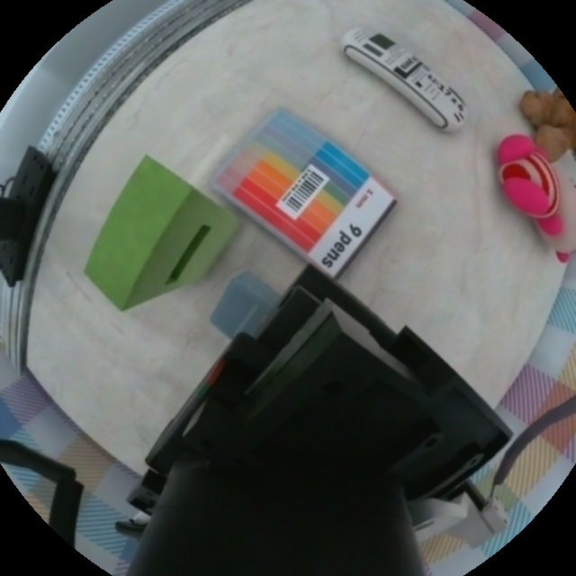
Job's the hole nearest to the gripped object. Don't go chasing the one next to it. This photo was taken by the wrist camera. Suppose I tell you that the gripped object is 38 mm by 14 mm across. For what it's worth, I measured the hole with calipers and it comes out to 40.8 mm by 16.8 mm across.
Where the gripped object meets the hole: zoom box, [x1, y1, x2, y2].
[100, 170, 300, 370]
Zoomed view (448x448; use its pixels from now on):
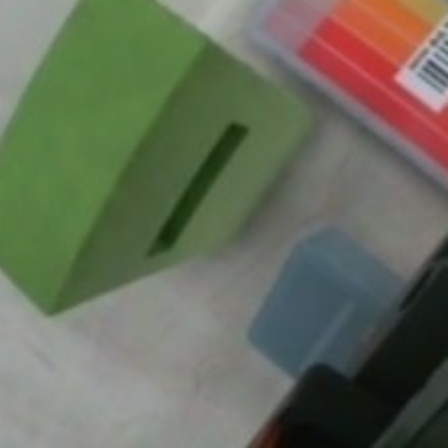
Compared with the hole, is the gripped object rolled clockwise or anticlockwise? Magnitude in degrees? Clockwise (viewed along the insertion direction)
Anticlockwise, 23°
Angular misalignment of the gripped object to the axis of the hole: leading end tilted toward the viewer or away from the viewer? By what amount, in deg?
Away, 6°
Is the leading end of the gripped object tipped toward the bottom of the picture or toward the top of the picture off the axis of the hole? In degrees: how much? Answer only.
Up, 2°
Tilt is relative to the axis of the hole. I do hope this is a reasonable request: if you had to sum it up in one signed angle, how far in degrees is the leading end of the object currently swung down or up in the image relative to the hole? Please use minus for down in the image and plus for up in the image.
+2°
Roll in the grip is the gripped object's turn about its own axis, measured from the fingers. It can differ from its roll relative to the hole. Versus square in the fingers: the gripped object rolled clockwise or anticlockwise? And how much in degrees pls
Anticlockwise, 18°
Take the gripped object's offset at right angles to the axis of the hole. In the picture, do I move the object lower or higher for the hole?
Move it higher in the picture.
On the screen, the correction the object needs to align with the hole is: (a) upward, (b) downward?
(a) upward
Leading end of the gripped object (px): (280, 280)
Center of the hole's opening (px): (197, 191)
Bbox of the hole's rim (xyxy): [143, 121, 251, 258]
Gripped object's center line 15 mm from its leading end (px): (327, 317)
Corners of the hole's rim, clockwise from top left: (231, 121), (251, 128), (171, 249), (143, 258)
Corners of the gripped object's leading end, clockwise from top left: (296, 238), (325, 217), (269, 312), (241, 337)
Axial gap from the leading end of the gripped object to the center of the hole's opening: 31.5 mm
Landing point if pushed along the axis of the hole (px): (185, 205)
